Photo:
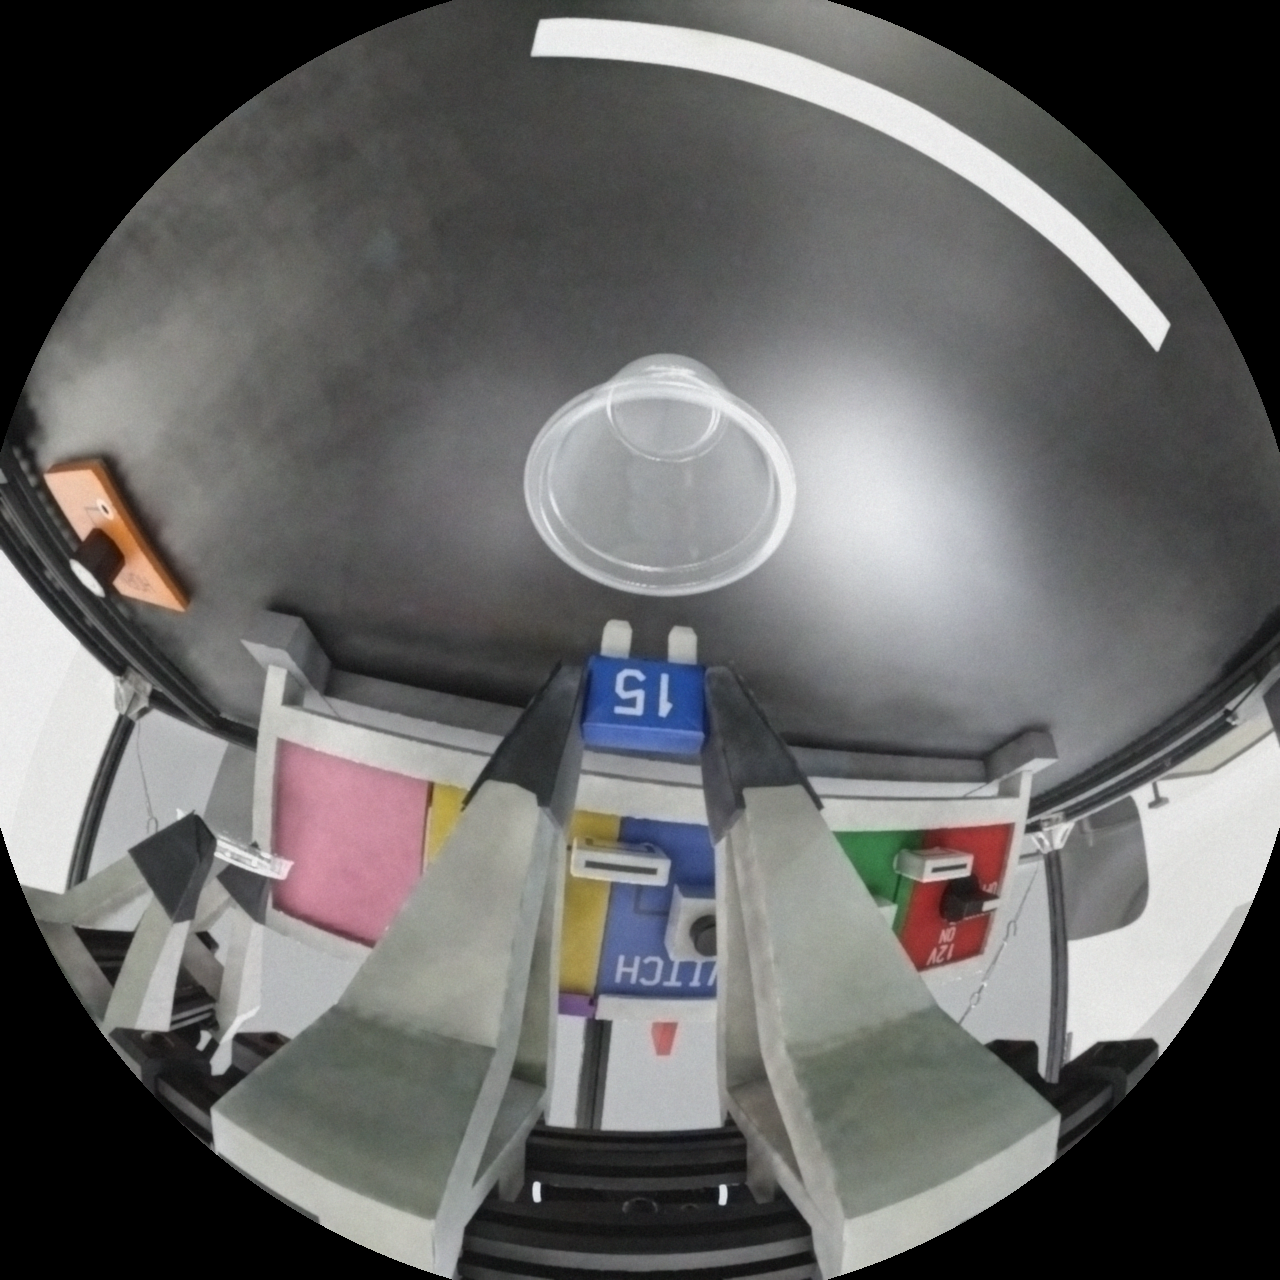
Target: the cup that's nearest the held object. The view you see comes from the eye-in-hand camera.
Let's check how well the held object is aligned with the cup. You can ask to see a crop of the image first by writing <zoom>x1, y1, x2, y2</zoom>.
<zoom>410, 310, 910, 810</zoom>
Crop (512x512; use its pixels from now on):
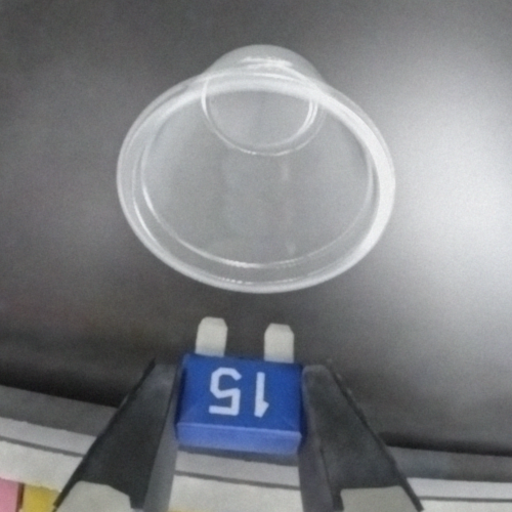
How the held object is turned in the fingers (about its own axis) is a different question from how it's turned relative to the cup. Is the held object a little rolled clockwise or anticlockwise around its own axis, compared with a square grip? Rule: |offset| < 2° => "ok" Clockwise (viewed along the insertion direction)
clockwise
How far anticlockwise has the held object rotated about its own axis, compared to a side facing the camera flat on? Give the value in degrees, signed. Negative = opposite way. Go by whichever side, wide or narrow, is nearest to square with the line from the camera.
-2
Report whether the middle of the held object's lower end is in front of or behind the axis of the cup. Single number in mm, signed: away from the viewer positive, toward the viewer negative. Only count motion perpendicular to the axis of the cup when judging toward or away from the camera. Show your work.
Leading end at [247, 321], cup at [254, 202]
Gap along the axis ≈ 5.2 mm
Pushed straight in, it lands at [248, 299]
Its miss has a component of 96.7 px away from the viewer
Scale that way ≈ 4.14 px/mm
Offset = 96.7 / 4.14 = 23.4 mm
Answer: 23.4
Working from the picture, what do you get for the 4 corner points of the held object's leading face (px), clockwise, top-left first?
[203, 314], [291, 323], [289, 328], [203, 319]
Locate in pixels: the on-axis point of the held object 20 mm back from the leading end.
[239, 420]
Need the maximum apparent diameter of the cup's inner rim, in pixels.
242 px
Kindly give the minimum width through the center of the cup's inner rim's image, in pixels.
190 px
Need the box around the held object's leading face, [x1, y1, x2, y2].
[203, 314, 291, 328]
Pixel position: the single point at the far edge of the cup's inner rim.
[247, 283]
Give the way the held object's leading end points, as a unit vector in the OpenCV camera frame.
[0.08, -0.81, 0.58]
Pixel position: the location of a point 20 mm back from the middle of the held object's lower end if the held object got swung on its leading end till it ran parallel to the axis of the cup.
[238, 420]
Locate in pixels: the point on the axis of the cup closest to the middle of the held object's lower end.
[252, 224]
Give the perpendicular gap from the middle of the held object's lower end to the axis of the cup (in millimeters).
23.4 mm
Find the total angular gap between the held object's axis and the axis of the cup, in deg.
0°
